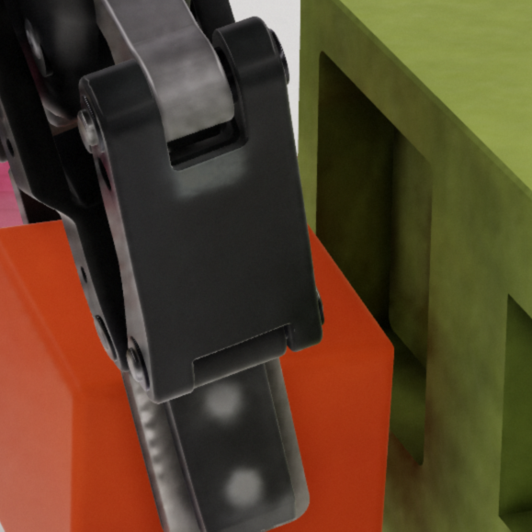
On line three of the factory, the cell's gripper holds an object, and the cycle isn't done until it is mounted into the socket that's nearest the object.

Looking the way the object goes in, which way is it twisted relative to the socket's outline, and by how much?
Clockwise, 6°

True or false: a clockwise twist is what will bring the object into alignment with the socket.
False

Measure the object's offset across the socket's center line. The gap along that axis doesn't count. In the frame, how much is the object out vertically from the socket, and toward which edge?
21.7 mm, toward the bottom edge

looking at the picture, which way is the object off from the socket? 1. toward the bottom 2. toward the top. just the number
1
